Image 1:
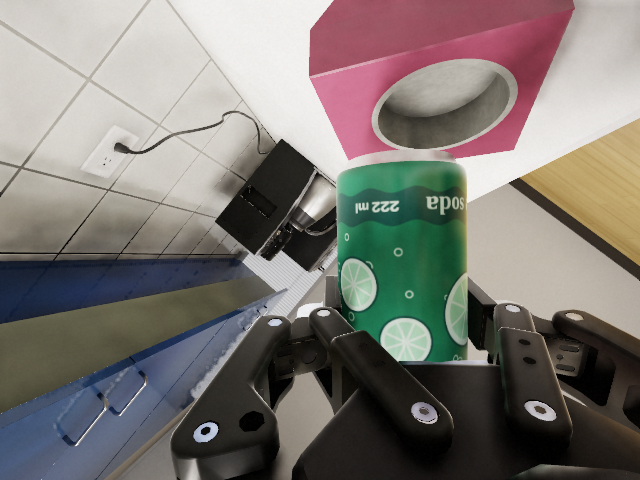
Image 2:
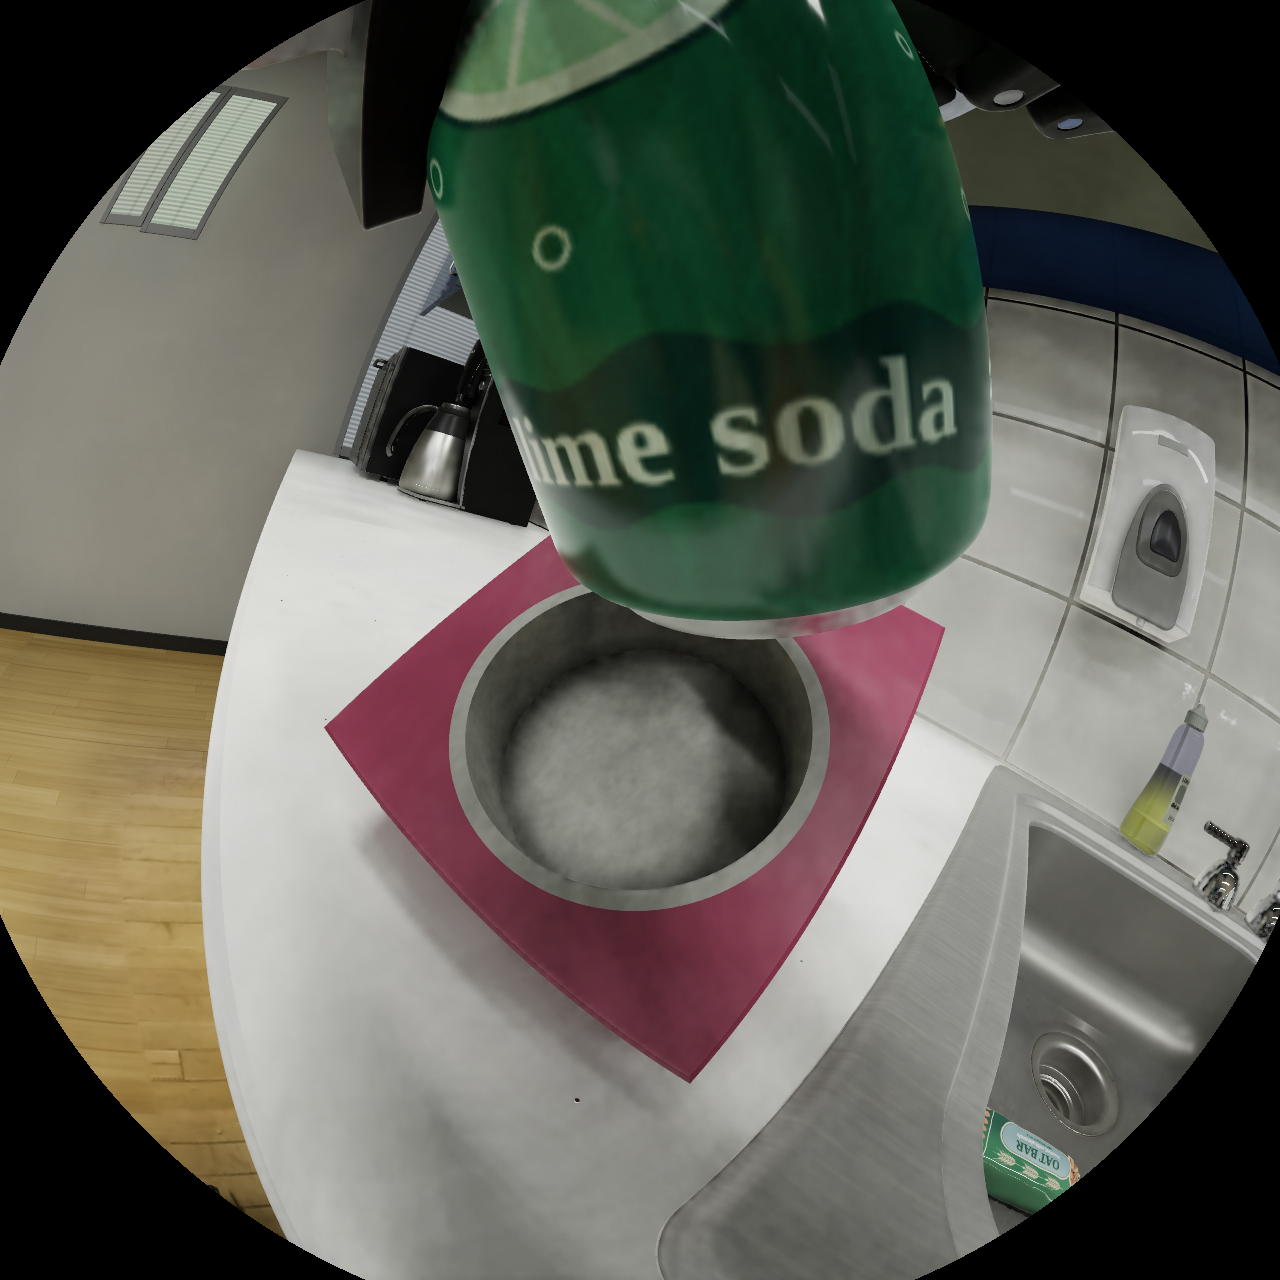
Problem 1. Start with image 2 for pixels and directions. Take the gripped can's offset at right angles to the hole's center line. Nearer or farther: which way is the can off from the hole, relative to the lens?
Farther
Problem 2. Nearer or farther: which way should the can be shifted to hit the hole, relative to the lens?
Nearer
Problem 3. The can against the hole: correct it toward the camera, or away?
toward the camera
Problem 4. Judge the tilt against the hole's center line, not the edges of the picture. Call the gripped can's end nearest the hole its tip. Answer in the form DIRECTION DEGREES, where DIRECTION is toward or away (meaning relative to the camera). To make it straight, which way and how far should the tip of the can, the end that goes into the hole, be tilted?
away 13
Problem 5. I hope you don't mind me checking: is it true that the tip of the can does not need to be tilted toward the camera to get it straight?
Yes
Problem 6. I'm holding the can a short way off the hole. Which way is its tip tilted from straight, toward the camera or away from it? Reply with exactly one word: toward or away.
toward
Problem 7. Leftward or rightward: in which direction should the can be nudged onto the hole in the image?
Leftward
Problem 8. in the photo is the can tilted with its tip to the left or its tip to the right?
right
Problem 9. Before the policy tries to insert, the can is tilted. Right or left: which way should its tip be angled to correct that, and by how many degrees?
Left, 13 degrees
